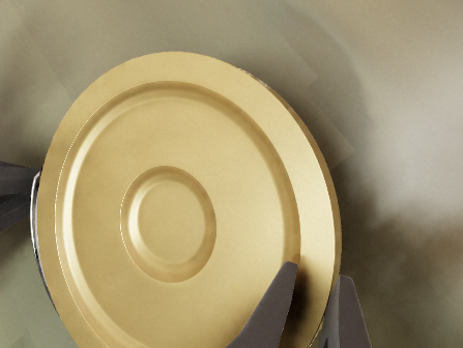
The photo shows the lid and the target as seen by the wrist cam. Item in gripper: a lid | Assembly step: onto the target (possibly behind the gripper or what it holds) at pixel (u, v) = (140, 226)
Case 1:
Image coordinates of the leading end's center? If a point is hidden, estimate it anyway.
x=175, y=220
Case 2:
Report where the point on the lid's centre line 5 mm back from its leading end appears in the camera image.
x=166, y=223
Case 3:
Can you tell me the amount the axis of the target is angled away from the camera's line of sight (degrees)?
34°
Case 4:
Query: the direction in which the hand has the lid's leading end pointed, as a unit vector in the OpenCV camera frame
[0.50, 0.07, 0.86]
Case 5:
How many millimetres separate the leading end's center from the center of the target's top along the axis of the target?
8.3 mm
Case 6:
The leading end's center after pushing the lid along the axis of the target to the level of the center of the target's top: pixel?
x=186, y=217
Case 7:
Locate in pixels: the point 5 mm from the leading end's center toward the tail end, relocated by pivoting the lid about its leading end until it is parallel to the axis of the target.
x=167, y=222
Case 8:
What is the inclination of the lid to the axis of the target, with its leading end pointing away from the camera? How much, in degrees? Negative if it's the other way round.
-4
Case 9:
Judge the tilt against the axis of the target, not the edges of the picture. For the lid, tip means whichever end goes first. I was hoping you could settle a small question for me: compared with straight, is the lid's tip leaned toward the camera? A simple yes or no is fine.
Yes
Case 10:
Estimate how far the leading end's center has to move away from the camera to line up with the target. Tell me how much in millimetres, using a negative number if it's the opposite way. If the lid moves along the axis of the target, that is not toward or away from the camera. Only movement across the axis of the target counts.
19.3
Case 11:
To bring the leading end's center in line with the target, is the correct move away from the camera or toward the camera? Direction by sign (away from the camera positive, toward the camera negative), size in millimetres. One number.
19.3
